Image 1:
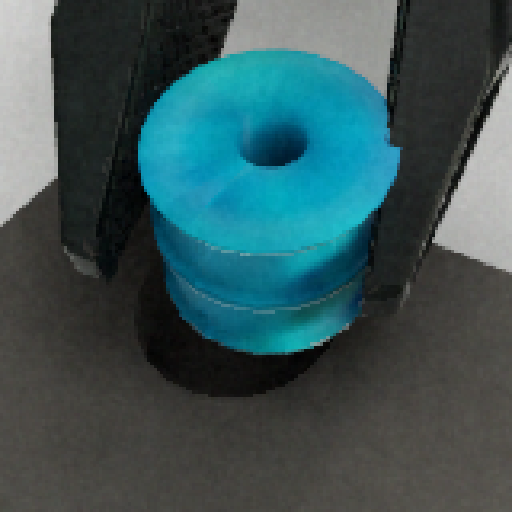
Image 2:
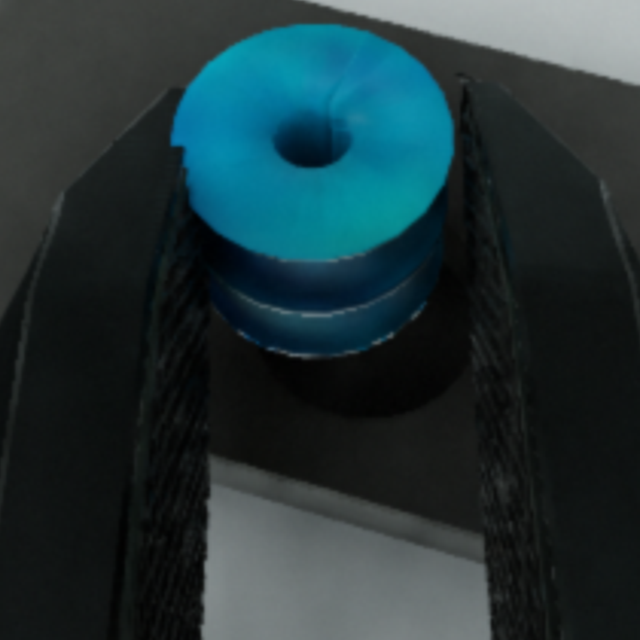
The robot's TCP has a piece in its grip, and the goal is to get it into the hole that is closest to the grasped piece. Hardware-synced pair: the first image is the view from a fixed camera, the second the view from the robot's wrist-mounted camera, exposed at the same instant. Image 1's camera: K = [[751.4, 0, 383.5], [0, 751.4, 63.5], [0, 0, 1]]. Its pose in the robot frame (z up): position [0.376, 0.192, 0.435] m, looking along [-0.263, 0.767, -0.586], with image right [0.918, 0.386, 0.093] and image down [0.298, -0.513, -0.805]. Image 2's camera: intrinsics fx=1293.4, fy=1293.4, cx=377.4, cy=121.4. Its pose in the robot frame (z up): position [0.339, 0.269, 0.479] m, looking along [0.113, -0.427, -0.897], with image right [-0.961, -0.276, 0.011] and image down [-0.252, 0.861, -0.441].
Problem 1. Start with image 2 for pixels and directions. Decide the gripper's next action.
Swing the piece's top 8 deg toward the viewer, pivoting on its lower end. Shift the piece 3.9 mm to the right and 1.6 mm toward the viewer. Then guide it straight in.
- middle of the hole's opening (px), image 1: (240, 301)
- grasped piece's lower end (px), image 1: (275, 248)
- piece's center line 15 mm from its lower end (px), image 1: (272, 148)
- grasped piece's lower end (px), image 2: (319, 243)
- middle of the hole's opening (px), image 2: (367, 301)
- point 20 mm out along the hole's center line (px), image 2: (368, 218)
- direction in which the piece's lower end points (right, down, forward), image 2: [0.00, 0.57, 0.82]
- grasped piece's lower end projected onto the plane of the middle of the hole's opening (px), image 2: (323, 286)
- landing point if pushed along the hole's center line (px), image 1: (274, 318)
